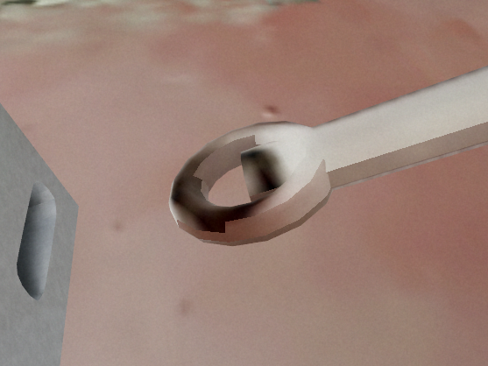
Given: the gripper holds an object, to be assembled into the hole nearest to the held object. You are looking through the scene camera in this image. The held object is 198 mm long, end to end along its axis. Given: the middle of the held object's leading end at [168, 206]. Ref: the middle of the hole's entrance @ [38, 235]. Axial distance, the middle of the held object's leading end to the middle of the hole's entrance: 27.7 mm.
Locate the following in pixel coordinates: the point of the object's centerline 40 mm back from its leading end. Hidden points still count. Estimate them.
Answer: [405, 131]

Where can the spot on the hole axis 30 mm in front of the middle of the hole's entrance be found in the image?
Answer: [174, 191]

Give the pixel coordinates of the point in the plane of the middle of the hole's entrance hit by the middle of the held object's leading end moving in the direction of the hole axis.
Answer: [45, 245]

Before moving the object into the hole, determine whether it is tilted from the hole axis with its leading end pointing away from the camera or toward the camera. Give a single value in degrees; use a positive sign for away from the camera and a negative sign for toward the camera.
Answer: -1

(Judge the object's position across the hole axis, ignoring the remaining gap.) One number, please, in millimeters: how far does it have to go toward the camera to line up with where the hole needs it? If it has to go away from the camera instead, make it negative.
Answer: +2 mm

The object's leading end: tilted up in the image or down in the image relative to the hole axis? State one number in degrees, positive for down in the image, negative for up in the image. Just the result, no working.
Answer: 0

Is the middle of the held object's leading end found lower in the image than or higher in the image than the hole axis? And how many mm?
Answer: lower, 2 mm

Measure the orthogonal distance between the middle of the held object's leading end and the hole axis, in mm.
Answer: 3 mm
